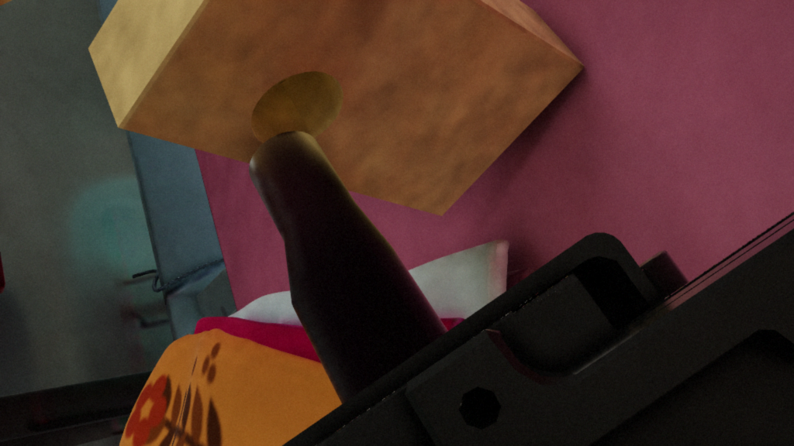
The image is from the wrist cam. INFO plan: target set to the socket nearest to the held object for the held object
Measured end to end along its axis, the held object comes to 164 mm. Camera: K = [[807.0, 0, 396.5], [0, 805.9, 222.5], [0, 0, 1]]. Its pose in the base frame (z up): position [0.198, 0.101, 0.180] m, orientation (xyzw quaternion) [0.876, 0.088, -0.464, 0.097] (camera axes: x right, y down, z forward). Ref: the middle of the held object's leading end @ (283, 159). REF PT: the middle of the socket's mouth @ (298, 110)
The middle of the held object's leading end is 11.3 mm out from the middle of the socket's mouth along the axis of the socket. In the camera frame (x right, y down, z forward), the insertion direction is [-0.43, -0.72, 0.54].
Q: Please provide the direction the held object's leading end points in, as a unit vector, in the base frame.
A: [-0.88, 0.48, -0.04]
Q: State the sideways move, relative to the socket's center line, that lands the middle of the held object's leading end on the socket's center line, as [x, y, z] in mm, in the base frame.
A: [2.7, 4.2, -6.9]
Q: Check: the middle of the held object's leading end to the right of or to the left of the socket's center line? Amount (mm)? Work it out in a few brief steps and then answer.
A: Leading end at (283, 159), socket at (298, 110)
Gap along the axis ≈ 11.3 mm
Pushed straight in, it lands at (266, 127)
Its miss has a component of 35.3 px left
Scale that way ≈ 4.13 px/mm
Offset = 35.3 / 4.13 = 8.5 mm
So: left, 8.5 mm
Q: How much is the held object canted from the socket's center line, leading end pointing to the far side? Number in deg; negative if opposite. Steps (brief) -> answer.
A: If it were straight, the held object would be seen about 50° from end-on
It's seen about 45° from end-on
Its rear end leans 50 - 45 = 5° to the near side, so its leading end points to the far side
So: 5
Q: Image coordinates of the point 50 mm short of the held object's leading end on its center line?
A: (368, 318)
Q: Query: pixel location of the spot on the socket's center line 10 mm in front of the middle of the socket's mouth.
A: (313, 138)
